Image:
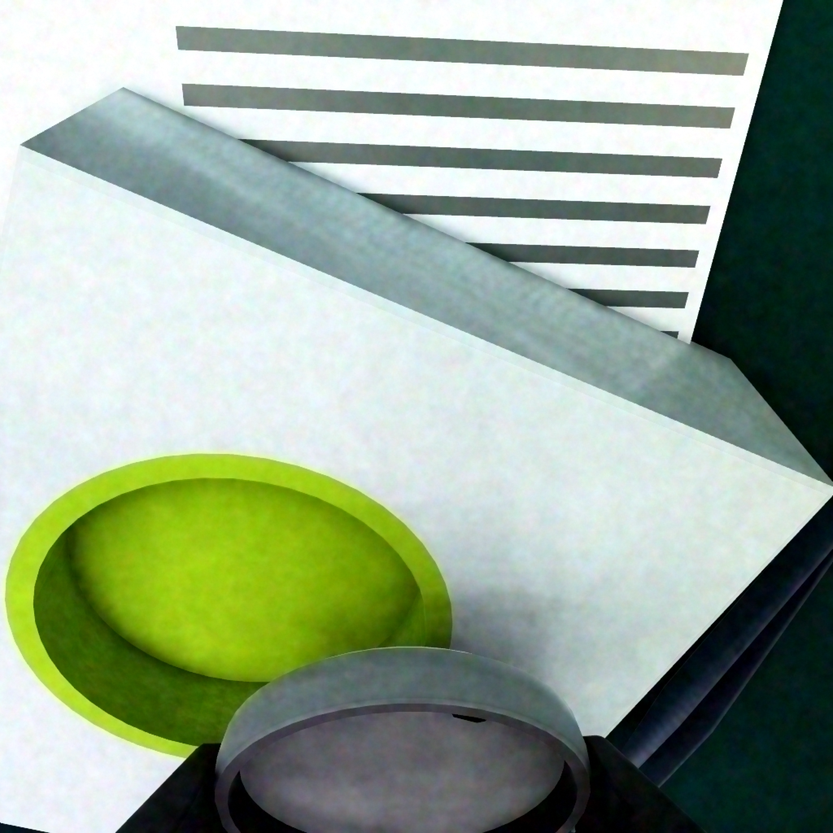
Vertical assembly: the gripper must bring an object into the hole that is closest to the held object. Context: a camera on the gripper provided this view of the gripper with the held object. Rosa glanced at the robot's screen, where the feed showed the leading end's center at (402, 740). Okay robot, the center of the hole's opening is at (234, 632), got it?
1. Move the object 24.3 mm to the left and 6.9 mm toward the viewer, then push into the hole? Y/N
No. Tilt the object's tail end 6 degrees toward the viewer, pivoting on its leading end. Then make that move, and push it straight in.
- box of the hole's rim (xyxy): [33, 477, 427, 750]
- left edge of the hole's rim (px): (34, 620)
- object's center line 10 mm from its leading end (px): (403, 815)
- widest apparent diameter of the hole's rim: 395 px
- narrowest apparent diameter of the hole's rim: 270 px
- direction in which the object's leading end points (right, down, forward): [-0.03, -0.61, 0.79]
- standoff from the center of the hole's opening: 10.9 mm
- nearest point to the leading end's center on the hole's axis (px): (220, 698)
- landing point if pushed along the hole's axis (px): (401, 674)
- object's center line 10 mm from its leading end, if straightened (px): (404, 811)
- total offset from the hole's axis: 25.2 mm
